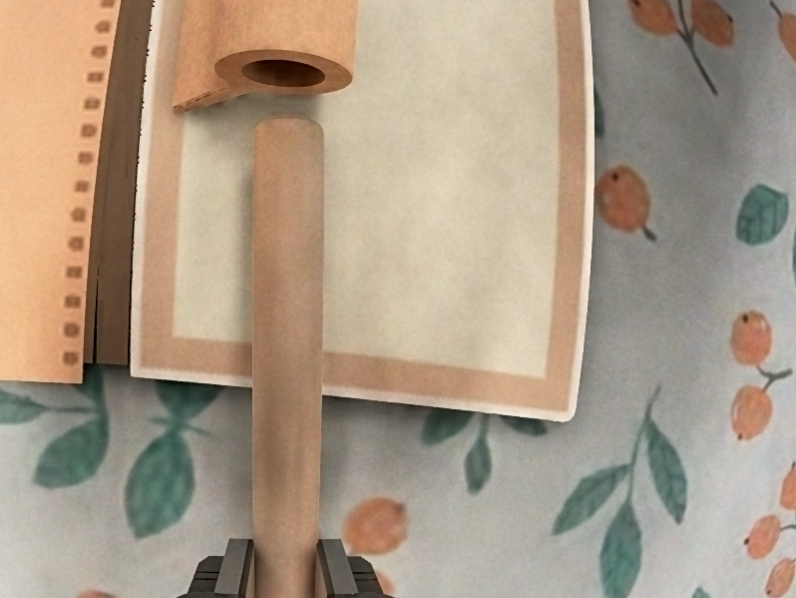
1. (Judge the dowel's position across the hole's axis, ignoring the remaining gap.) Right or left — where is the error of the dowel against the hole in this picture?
Right
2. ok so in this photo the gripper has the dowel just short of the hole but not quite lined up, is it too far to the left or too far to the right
too far to the right
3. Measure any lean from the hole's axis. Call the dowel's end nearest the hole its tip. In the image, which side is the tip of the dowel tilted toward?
Left
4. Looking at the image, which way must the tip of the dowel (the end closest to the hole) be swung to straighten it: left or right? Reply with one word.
right
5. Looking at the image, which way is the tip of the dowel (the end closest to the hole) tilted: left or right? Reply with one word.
left
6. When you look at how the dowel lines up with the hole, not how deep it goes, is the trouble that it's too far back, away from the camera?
Yes
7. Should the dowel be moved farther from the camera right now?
No
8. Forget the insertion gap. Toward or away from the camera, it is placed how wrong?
Too far away from the camera
